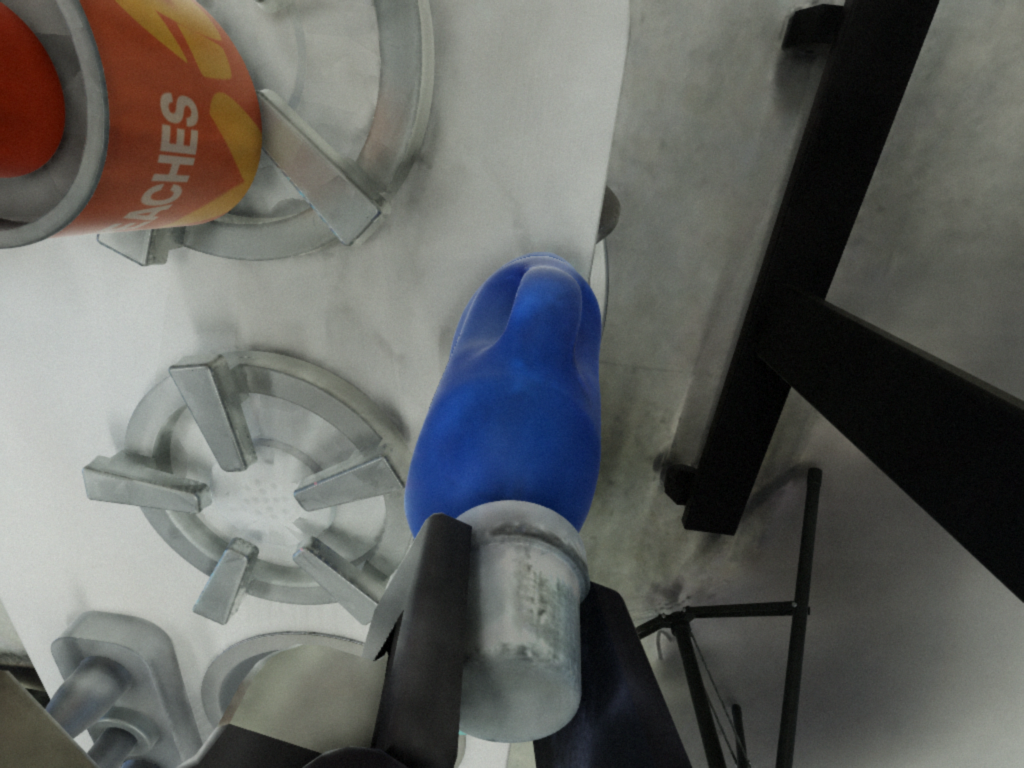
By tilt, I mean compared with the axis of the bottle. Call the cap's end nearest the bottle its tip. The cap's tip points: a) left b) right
a

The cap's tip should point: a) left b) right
b

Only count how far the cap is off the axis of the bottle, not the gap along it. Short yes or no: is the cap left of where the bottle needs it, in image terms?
No

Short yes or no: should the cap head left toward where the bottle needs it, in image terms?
Yes
